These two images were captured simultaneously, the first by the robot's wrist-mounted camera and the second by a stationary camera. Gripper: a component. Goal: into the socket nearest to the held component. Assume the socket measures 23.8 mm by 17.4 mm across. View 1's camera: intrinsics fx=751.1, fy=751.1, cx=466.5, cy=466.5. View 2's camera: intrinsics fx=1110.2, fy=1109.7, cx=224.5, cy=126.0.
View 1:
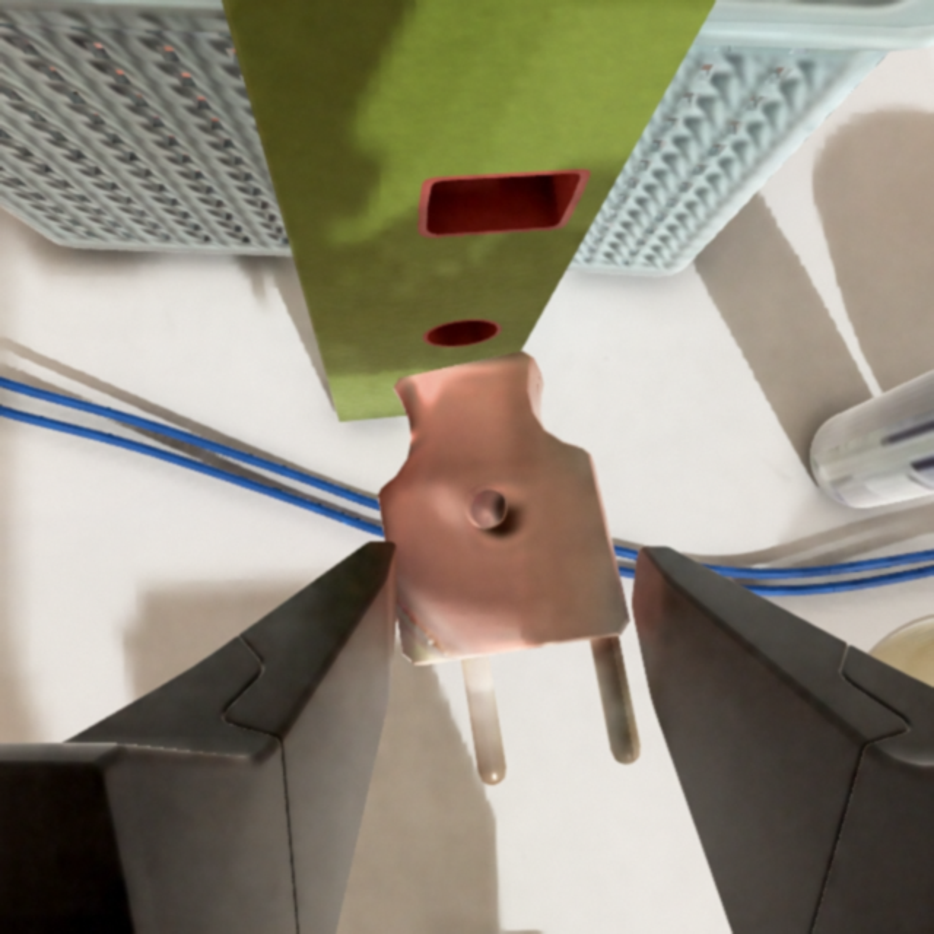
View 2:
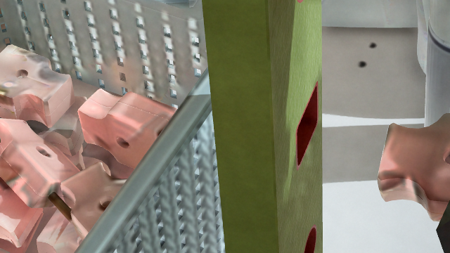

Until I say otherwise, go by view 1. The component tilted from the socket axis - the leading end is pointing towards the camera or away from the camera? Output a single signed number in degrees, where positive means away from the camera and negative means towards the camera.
7
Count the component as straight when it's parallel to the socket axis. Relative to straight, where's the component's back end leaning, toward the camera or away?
It's leaning toward the camera.
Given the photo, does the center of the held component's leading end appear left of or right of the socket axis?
Left
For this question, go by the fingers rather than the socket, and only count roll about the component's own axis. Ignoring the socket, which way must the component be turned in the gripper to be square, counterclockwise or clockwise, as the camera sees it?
It must be turned clockwise in the gripper.
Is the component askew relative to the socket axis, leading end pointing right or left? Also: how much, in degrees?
Left, 2°
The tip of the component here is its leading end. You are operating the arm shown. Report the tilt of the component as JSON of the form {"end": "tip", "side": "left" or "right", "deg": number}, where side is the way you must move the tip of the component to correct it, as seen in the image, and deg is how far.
{"end": "tip", "side": "right", "deg": 2}
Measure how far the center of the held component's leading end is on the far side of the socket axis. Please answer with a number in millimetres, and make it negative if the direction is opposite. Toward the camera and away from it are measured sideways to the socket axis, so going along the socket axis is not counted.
0.1
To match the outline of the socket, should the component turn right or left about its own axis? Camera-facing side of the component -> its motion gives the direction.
Right
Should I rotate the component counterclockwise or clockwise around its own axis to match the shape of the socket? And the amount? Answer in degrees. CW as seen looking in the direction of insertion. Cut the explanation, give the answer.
Clockwise, 18°
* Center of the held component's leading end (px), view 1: (469, 376)
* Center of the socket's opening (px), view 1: (499, 205)
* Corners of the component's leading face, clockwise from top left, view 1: (388, 374), (531, 342), (544, 378), (416, 406)
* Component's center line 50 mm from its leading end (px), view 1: (519, 706)
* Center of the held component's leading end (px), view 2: (384, 162)
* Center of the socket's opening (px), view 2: (307, 126)
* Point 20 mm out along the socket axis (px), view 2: (367, 137)
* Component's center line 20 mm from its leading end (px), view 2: (447, 167)
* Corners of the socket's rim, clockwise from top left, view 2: (317, 83), (317, 122), (297, 169), (296, 130)
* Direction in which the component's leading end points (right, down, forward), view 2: [-0.93, -0.08, 0.36]
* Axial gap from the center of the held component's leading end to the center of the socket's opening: 27.7 mm
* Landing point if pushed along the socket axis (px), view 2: (300, 146)
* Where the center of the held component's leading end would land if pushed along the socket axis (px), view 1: (448, 213)
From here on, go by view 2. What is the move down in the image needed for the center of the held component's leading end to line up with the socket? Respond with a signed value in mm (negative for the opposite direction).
-6.8
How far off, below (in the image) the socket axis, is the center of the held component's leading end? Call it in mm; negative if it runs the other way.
6.8
